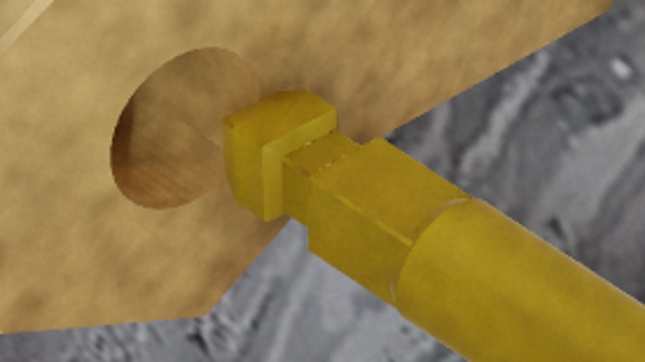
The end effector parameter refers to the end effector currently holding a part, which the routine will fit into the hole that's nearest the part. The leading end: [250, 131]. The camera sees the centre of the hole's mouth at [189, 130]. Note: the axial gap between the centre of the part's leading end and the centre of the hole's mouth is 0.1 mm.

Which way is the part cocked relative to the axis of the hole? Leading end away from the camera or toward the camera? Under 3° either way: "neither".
neither

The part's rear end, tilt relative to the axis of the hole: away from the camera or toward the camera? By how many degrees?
Away, 1°

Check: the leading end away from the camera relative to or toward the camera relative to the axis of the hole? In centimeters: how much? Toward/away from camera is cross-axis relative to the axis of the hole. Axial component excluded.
Away, 0.62 cm

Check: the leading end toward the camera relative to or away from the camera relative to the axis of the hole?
Away

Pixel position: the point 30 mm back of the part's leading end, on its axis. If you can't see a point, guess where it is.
[529, 315]

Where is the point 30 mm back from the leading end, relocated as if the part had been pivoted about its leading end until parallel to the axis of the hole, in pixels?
[527, 314]

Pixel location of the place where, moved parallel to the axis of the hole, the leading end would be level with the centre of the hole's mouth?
[249, 131]

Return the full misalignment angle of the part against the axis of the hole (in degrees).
1°
